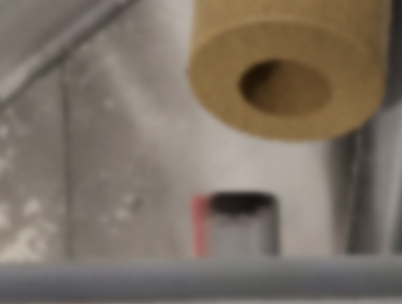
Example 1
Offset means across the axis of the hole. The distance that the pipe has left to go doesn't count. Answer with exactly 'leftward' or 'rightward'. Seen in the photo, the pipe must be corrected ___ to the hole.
rightward
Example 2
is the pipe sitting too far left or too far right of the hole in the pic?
too far left
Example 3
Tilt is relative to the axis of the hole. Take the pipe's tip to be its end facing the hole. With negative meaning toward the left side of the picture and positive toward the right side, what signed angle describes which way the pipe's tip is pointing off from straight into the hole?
-7°
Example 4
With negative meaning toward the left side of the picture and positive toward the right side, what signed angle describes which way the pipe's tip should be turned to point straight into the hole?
+7°
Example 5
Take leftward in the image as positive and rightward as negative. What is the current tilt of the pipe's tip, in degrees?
7°
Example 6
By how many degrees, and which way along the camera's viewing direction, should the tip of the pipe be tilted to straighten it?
14° away from the camera
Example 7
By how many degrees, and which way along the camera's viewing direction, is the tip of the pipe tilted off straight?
14° toward the camera
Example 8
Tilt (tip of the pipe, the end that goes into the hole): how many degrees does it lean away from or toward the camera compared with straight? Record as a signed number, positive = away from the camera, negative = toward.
-14°
